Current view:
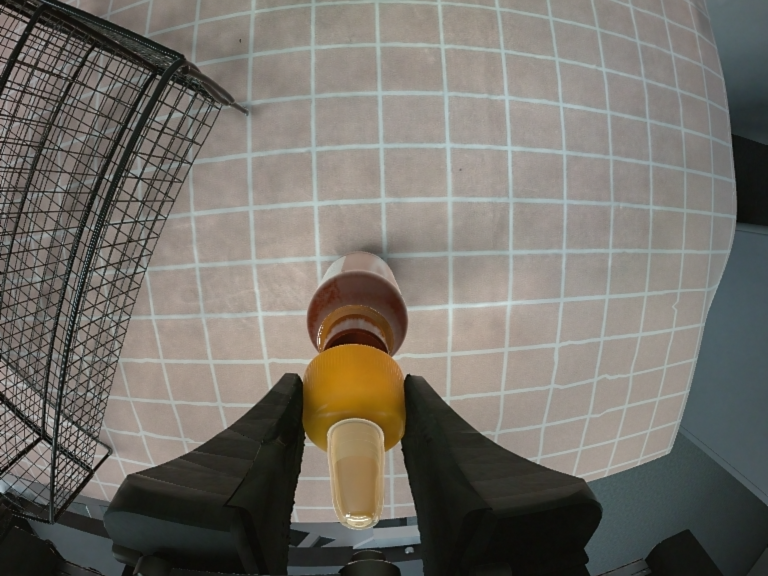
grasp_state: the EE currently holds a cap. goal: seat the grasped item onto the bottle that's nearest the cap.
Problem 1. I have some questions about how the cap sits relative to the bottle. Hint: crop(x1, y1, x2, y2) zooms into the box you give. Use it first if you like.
crop(170, 270, 440, 540)
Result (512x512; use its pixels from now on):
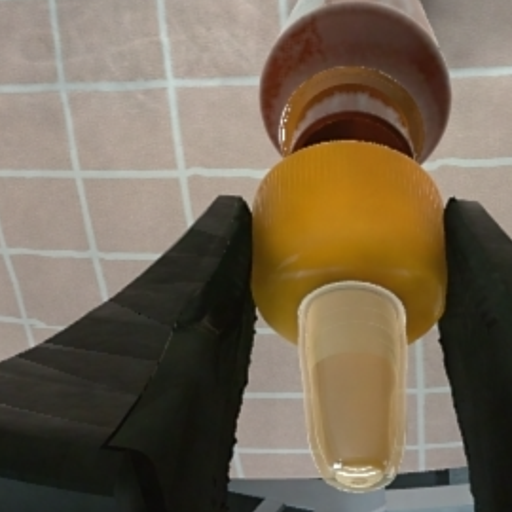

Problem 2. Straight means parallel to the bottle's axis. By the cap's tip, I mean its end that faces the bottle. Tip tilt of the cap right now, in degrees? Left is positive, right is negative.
+2°

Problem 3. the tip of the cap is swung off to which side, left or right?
left

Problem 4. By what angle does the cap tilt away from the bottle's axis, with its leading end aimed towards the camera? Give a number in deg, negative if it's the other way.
16

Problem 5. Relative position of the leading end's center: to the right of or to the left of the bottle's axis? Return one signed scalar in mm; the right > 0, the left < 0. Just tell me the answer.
-0.3

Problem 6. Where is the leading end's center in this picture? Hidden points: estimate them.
(348, 215)

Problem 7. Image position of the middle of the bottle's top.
(351, 171)

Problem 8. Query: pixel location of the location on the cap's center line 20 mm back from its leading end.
(348, 305)

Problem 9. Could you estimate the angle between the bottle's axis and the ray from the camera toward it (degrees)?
23

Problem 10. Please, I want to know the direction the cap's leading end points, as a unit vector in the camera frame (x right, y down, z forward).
[-0.06, -0.47, 0.88]

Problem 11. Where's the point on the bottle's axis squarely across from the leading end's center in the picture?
(350, 214)

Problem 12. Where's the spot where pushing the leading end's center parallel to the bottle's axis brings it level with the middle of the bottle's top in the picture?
(350, 171)
